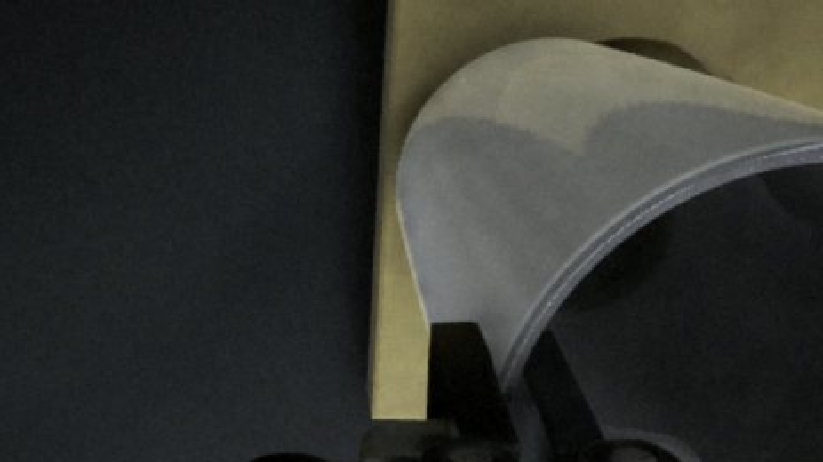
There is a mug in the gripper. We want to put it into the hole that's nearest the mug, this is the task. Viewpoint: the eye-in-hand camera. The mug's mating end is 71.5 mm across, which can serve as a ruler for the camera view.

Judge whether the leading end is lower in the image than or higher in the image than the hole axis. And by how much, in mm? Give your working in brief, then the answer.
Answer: Leading end at (536, 181), hole at (616, 189)
Gap along the axis ≈ 4.8 mm
Pushed straight in, it lands at (532, 176)
Its miss has a component of 13.1 px up in the image
Scale that way ≈ 4.01 px/mm
Offset = 13.1 / 4.01 = 3.3 mm
So: higher, 3.3 mm

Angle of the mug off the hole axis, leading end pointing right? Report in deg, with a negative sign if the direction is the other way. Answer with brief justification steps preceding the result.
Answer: Leading end at (536, 181)
50 mm back along its center line: (601, 251)
If it were straight, that would be at (586, 239)
The difference has a component of 16.7 px right
At about 5.0 px/mm, that's 16.7 / 5.0 = 3.3 mm
Its back end leans asin(3.3 / 50) = 4° that way, so its leading end points left
So: -4

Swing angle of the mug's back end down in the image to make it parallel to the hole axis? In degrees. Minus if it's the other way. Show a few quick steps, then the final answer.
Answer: Leading end at (536, 181)
50 mm back along its center line: (601, 251)
If it were straight, that would be at (586, 239)
The difference has a component of 12.3 px down in the image
At about 4.82 px/mm, that's 12.3 / 4.82 = 2.6 mm
Its back end leans asin(2.6 / 50) = 3° that way, so its leading end points up in the image
So: -3

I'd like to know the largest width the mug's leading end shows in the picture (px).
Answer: 291 px

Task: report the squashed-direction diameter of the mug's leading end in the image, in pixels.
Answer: 260 px

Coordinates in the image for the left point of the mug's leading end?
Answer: (395, 183)

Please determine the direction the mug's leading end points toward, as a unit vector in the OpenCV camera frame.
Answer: [-0.06, -0.39, 0.92]

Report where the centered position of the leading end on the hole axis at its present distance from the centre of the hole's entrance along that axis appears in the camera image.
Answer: (622, 194)
